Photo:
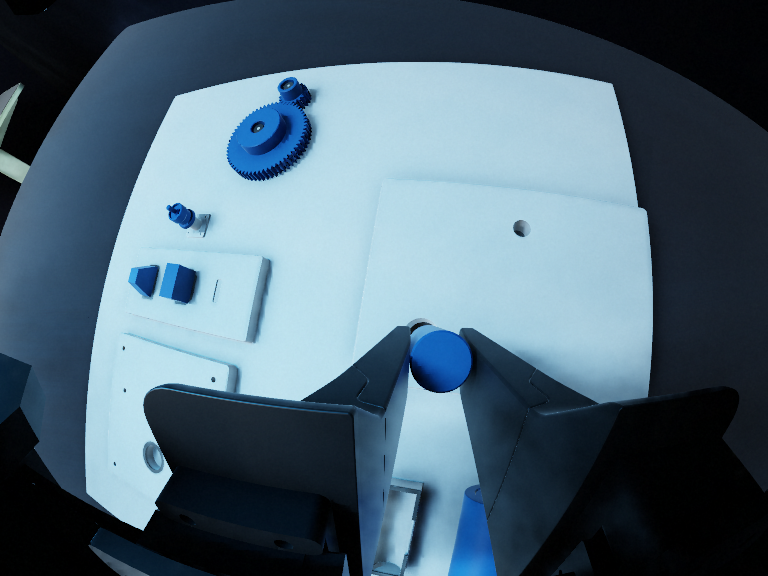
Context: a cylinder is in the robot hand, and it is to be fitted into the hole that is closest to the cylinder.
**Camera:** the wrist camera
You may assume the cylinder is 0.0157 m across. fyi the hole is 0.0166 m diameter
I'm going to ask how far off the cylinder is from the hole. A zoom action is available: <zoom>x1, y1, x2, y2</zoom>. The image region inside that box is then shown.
<zoom>380, 300, 490, 410</zoom>
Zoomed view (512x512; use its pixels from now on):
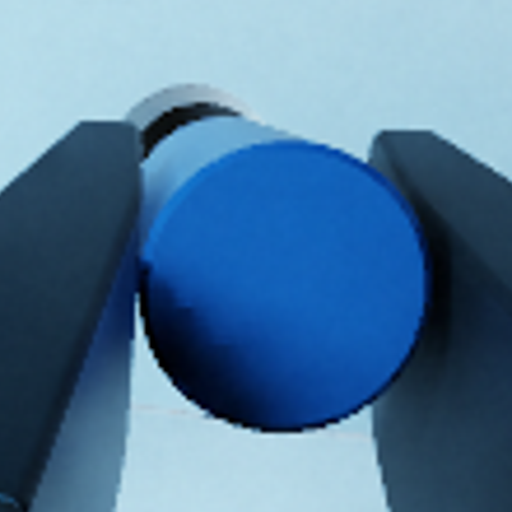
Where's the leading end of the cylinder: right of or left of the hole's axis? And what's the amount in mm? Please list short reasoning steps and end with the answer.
Leading end at (225, 211), hole at (190, 168)
Gap along the axis ≈ 27.4 mm
Pushed straight in, it lands at (241, 228)
Its miss has a component of 50.0 px right
Scale that way ≈ 10.04 px/mm
Offset = 50.0 / 10.04 = 5.0 mm
Final answer: 5.0 mm right
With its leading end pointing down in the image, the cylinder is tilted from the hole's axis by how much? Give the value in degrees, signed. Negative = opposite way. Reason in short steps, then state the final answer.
Leading end at (225, 211)
30 mm back along its center line: (256, 251)
If it were straight, that would be at (198, 182)
The difference has a component of 69.3 px down in the image
At about 15.52 px/mm, that's 69.3 / 15.52 = 4.5 mm
Its back end leans asin(4.5 / 30) = 9° that way, so its leading end points up in the image
Final answer: -9
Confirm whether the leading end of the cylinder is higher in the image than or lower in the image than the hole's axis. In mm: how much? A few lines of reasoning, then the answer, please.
Leading end at (225, 211), hole at (190, 168)
Gap along the axis ≈ 27.4 mm
Pushed straight in, it lands at (241, 228)
Its miss has a component of 61.7 px down in the image
Scale that way ≈ 10.02 px/mm
Offset = 61.7 / 10.02 = 6.2 mm
Final answer: 6.2 mm lower
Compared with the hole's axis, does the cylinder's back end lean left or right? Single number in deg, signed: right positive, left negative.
7
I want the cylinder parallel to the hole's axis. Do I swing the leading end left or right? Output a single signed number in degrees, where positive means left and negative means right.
-7
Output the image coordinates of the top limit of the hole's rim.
(189, 84)
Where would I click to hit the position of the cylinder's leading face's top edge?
(224, 116)
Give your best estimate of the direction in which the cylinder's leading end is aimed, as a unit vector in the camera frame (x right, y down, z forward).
[0.06, 0.08, 1.00]
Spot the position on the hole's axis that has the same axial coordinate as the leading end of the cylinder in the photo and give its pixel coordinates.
(164, 139)
